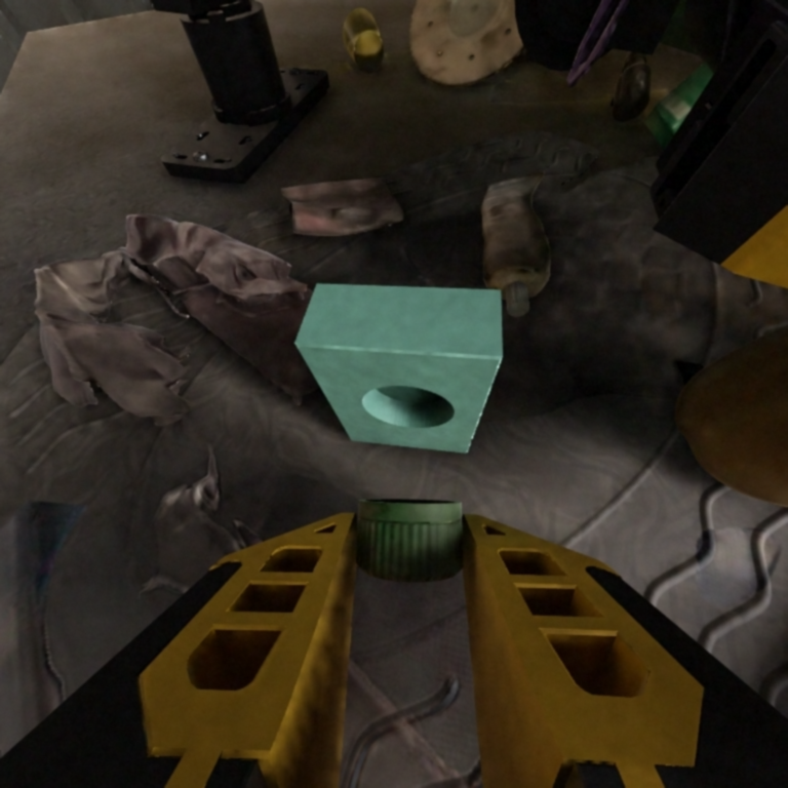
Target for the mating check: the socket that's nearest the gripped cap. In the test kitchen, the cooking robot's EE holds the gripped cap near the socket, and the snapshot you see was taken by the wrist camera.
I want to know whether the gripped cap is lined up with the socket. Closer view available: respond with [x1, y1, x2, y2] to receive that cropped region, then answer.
[260, 330, 580, 650]
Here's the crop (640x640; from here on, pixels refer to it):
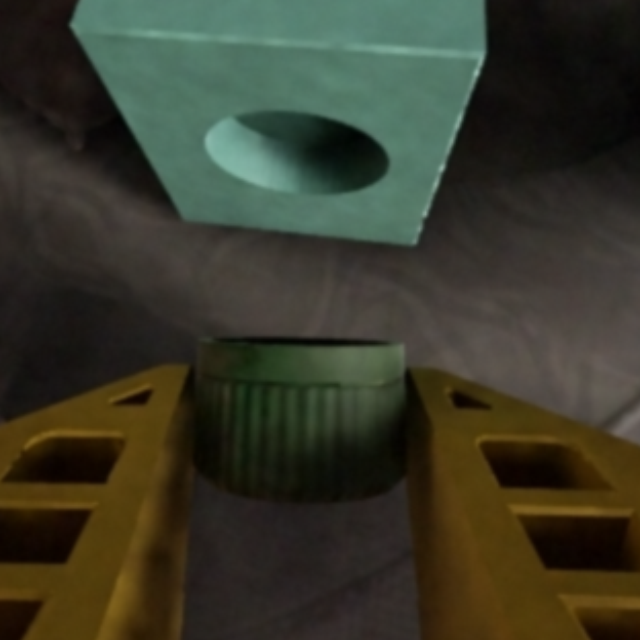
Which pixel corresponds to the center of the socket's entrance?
x=296, y=157
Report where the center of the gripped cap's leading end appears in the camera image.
x=299, y=341
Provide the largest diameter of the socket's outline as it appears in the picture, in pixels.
186 px
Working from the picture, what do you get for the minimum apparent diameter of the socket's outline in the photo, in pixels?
80 px
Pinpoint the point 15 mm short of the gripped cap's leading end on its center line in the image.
x=299, y=458
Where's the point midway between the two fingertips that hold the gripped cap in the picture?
x=298, y=386
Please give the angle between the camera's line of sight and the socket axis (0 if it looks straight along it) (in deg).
64°
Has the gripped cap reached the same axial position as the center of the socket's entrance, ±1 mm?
No
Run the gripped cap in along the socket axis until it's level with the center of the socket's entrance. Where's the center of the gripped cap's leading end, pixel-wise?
x=321, y=160
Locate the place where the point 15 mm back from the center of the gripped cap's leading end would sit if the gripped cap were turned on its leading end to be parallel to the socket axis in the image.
x=285, y=460
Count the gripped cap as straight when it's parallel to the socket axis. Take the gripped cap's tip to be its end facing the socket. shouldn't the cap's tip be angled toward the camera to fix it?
no
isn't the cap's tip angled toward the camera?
yes
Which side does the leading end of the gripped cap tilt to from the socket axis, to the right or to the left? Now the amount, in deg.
Left, 7°
